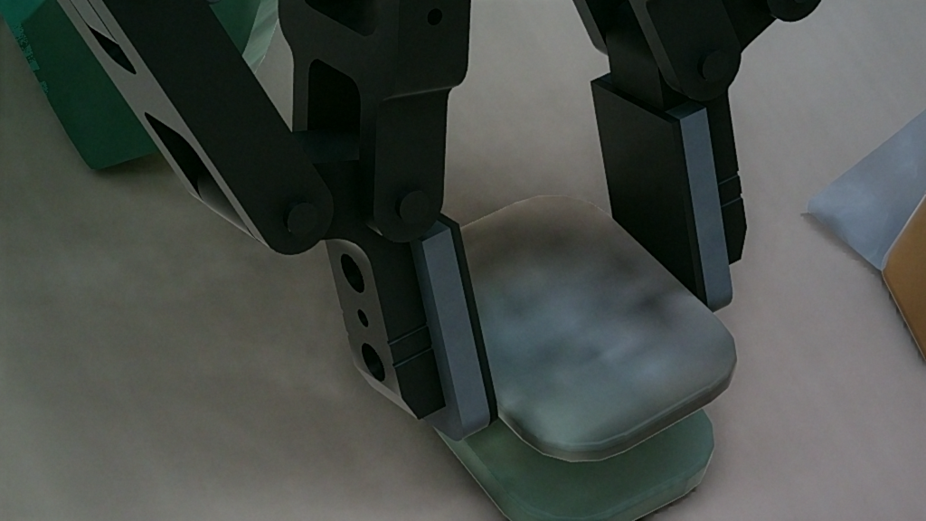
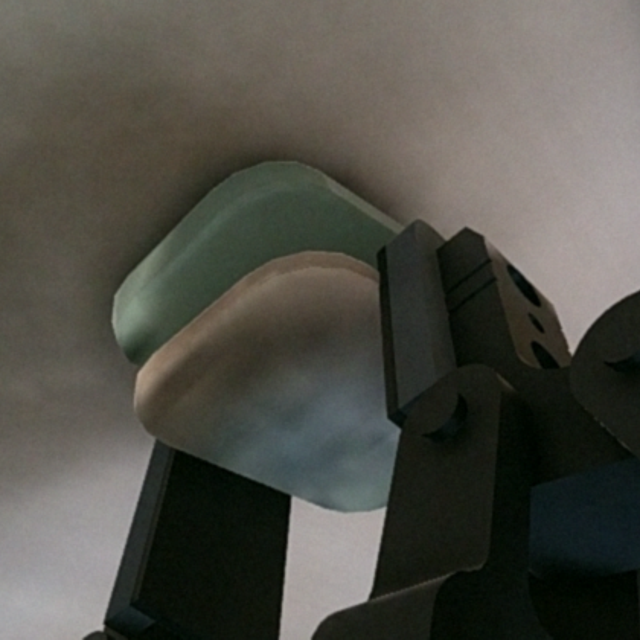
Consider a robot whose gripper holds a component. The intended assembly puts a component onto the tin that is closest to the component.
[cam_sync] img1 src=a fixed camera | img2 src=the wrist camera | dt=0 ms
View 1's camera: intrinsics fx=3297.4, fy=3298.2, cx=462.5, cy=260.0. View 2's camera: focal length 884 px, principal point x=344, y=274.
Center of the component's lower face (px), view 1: x=565, y=331
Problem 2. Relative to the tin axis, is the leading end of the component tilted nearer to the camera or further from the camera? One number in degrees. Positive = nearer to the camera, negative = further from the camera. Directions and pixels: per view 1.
+2
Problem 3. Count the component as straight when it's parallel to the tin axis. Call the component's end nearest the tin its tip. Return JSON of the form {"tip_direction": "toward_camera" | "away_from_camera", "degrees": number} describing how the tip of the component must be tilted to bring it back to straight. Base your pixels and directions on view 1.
{"tip_direction": "away_from_camera", "degrees": 2}
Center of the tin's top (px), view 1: x=552, y=380
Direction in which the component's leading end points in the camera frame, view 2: [-0.19, -0.67, 0.72]
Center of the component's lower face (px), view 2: x=338, y=389
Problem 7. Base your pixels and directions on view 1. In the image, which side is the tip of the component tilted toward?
Right
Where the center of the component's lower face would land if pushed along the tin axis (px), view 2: x=308, y=325
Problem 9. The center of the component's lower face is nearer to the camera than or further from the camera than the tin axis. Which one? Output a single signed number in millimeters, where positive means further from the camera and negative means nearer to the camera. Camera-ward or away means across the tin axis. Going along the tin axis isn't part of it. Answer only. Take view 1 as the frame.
-0.7
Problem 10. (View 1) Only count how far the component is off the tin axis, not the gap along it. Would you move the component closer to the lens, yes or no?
No
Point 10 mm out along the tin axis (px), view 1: x=563, y=340
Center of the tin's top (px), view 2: x=308, y=322
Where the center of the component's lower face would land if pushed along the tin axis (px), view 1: x=551, y=384
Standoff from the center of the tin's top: 13.0 mm
